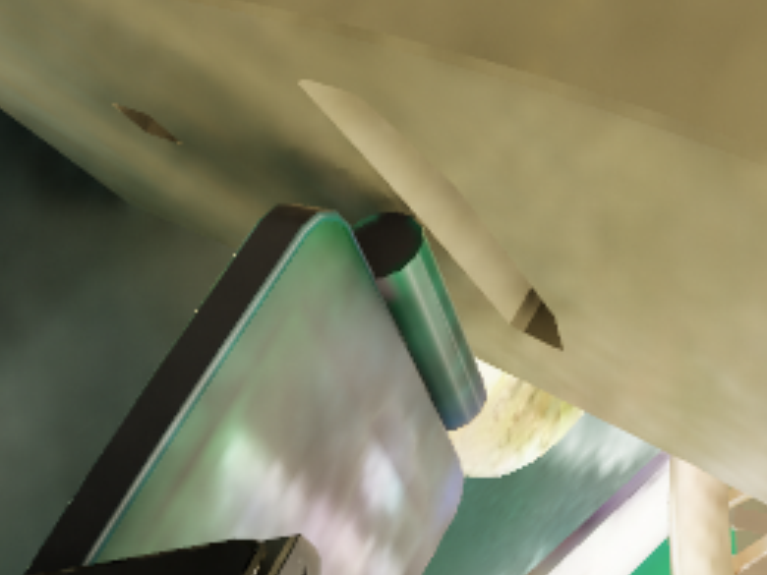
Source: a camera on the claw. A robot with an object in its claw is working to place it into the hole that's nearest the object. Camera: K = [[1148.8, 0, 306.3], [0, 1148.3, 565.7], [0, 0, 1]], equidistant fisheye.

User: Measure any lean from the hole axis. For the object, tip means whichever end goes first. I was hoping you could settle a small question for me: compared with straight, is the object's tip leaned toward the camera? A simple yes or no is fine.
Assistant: No
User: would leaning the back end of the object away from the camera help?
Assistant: yes
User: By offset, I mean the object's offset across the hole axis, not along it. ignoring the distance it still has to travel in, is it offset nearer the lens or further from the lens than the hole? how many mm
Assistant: further from the lens, 12.7 mm
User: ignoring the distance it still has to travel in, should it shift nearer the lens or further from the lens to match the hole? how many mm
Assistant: nearer the lens, 12.7 mm
